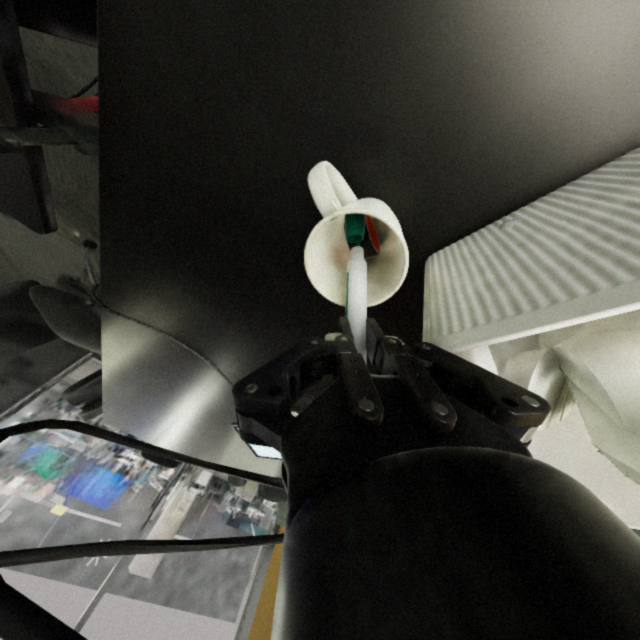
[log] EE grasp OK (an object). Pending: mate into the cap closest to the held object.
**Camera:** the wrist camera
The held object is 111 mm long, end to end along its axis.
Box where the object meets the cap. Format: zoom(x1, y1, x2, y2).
zoom(310, 220, 410, 320)
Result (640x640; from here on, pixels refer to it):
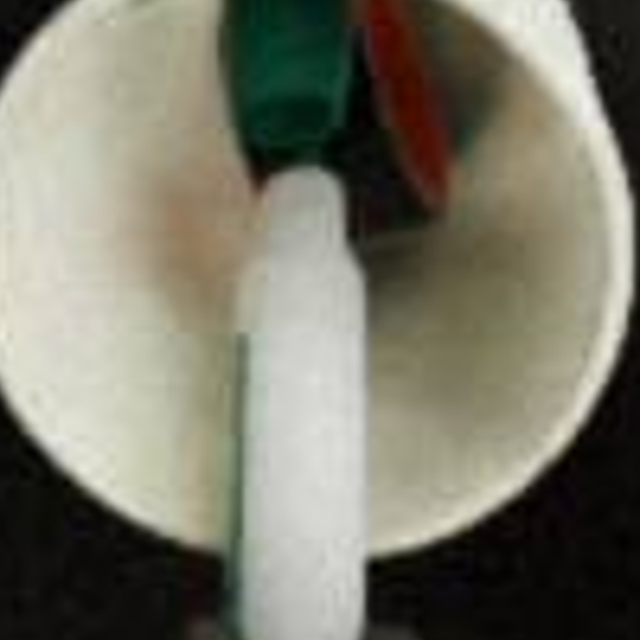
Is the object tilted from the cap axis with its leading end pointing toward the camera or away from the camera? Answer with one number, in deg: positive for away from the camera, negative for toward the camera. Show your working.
If it were straight, the object would be seen about 62° from end-on
It's seen about 56° from end-on
Its back end leans 62 - 56 = 6° toward the camera, so its leading end points away from the camera
Answer: 6
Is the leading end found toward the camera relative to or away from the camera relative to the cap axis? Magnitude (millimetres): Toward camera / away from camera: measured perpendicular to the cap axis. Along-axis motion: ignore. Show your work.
Leading end at (302,144), cap at (286,118)
Gap along the axis ≈ 3.0 mm
Pushed straight in, it lands at (303,124)
Its miss has a component of 6.3 px away from the camera
Scale that way ≈ 3.57 px/mm
Offset = 6.3 / 3.57 = 1.8 mm
Answer: 1.8 mm away
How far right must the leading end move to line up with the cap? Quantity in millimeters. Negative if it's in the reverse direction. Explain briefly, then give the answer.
Leading end at (302,144), cap at (286,118)
Gap along the axis ≈ 3.0 mm
Pushed straight in, it lands at (303,124)
Its miss has a component of 17.3 px right
Scale that way ≈ 7.06 px/mm
Offset = 17.3 / 7.06 = 2.5 mm
Answer: -2.5
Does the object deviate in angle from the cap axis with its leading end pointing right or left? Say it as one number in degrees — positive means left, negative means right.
1
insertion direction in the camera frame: [0.05, -0.99, 0.12]
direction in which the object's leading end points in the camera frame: [0.06, -0.97, 0.22]
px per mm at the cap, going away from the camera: 3.6
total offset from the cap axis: 3.0 mm
